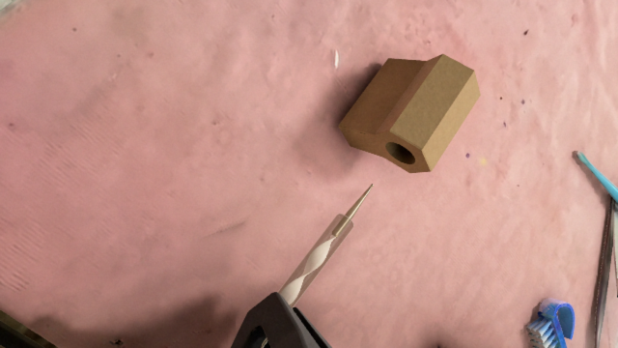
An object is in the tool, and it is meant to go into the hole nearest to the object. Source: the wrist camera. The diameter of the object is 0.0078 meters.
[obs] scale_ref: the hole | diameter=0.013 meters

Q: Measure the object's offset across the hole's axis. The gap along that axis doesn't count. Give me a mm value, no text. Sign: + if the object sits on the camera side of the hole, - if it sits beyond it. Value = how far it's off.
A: -3.8
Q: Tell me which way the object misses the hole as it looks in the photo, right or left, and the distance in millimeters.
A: Left, 1.9 millimeters
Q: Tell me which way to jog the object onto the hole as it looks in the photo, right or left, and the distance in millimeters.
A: Right, 1.9 millimeters
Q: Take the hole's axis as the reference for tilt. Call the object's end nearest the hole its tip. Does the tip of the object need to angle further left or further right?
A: Further left
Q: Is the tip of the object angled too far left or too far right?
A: Too far right
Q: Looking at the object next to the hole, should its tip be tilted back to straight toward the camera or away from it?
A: Its tip should be tilted back away from the camera.
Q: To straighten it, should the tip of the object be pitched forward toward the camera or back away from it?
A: The tip should be pitched back away from the camera.
